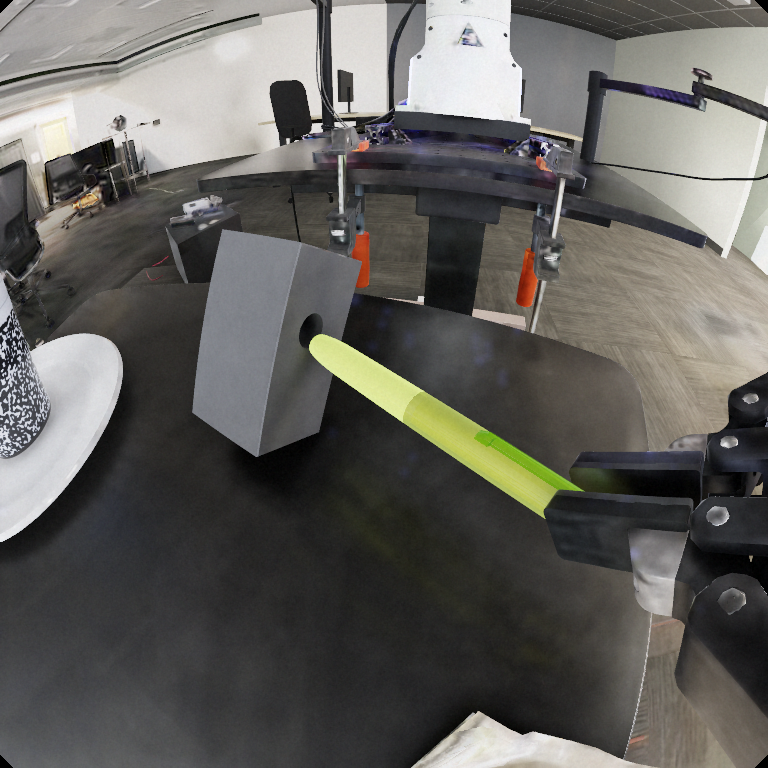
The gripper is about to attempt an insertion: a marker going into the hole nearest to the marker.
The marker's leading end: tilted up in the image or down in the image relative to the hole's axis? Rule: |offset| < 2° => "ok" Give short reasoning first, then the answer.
Leading end at [316, 343]
50 mm back along its center line: [412, 406]
If it were straight, that would be at [430, 388]
The difference has a component of 22.2 px down in the image
At about 2.96 px/mm, that's 22.2 / 2.96 = 7.5 mm
Its back end leans asin(7.5 / 50) = 9° that way, so its leading end points up in the image
Final answer: Up
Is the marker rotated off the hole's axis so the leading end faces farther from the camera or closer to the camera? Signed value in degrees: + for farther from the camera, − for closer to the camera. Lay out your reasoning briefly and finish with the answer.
If it were straight, the marker would be seen about 56° from end-on
It's seen about 48° from end-on
Its back end leans 56 - 48 = 8° closer to the camera, so its leading end points farther from the camera
Final answer: 8
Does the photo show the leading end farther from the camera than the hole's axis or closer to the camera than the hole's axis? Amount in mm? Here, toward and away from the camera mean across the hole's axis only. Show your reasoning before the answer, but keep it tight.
Leading end at [316, 343], hole at [311, 330]
Gap along the axis ≈ 2.1 mm
Pushed straight in, it lands at [312, 342]
Its miss has a component of 5.4 px farther from the camera
Scale that way ≈ 1.42 px/mm
Offset = 5.4 / 1.42 = 3.8 mm
Final answer: 3.8 mm farther
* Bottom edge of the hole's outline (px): [304, 348]
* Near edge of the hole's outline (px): [301, 326]
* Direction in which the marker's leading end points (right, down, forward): [-0.73, -0.47, 0.50]
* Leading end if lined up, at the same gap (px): [315, 332]
